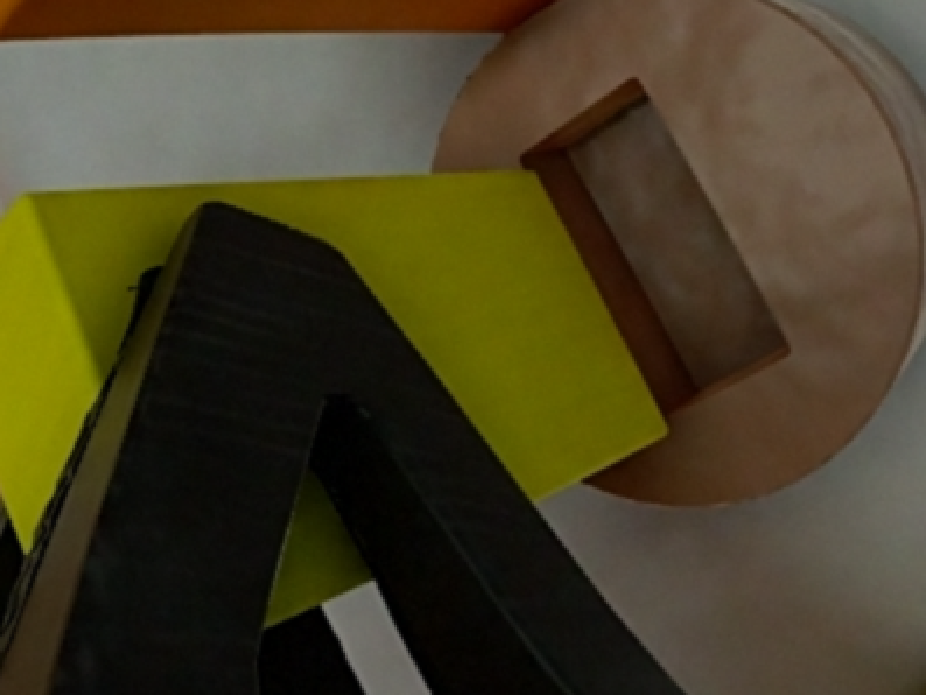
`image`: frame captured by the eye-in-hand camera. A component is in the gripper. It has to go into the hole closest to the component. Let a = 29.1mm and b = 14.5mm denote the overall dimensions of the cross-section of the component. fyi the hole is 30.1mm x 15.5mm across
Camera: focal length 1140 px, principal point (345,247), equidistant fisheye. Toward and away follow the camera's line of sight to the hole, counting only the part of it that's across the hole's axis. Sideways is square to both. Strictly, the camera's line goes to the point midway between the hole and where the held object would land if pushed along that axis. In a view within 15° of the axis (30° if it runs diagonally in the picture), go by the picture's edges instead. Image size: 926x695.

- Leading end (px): (548,330)
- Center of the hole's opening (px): (651,250)
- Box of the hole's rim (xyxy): [517, 74, 793, 420]
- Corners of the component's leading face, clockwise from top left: (435,239), (535,167), (672,432), (558,489)
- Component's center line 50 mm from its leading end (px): (162,429)
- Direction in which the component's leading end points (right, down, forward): [0.64, -0.07, 0.76]
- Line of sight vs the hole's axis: 24°
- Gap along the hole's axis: 2.7 mm
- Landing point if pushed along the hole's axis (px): (560,325)
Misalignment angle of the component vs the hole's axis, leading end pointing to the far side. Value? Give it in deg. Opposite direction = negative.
-1
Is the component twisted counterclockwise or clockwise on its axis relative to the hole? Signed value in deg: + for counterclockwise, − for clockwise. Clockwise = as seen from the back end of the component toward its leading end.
1
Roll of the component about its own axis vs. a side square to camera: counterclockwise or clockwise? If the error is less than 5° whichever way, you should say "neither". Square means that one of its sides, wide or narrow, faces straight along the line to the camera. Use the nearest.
Counterclockwise
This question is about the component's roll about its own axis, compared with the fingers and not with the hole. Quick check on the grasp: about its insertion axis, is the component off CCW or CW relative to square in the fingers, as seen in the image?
CW
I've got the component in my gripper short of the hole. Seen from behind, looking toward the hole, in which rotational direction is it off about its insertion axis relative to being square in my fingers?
Clockwise
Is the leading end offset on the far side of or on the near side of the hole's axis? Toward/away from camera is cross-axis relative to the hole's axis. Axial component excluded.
Far side
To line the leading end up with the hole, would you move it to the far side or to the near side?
Near side
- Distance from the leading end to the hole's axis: 12.9 mm
